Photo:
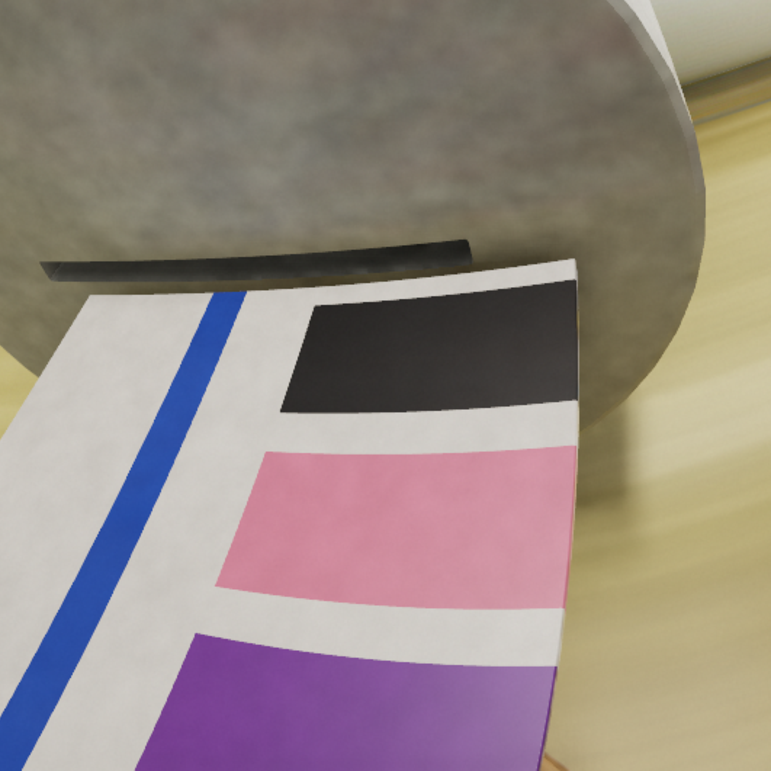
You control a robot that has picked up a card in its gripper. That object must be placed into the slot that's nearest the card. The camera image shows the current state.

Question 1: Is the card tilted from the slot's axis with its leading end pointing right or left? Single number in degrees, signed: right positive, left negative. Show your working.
Leading end at (305, 293)
50 mm back along its center line: (189, 602)
If it were straight, that would be at (184, 599)
The difference has a component of 6.6 px right
At about 8.92 px/mm, that's 6.6 / 8.92 = 0.7 mm
Its back end leans asin(0.7 / 50) = 1° that way, so its leading end points left
So: -1

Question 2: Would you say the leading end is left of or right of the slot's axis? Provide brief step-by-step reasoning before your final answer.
Leading end at (305, 293), slot at (228, 269)
Gap along the axis ≈ 9.0 mm
Pushed straight in, it lands at (319, 252)
Its miss has a component of 78.1 px right
Scale that way ≈ 6.07 px/mm
Offset = 78.1 / 6.07 = 12.9 mm
So: Right

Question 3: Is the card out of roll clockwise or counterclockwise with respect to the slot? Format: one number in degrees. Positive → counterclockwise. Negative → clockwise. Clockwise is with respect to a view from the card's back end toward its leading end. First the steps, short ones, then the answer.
Across its leading end, its midline runs from (94, 299) to (574, 264)
Matched to the slot, that would run from (92, 297) to (574, 268)
So it's rolled about 1° counterclockwise
So: 1

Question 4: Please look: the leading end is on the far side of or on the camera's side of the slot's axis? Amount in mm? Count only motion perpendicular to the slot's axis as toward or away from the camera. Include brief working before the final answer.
Leading end at (305, 293), slot at (228, 269)
Gap along the axis ≈ 9.0 mm
Pushed straight in, it lands at (319, 252)
Its miss has a component of 48.0 px towards the camera
Scale that way ≈ 4.03 px/mm
Offset = 48.0 / 4.03 = 11.9 mm
So: 11.9 mm to the camera's side
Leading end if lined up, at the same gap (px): (210, 307)
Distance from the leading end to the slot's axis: 17.5 mm
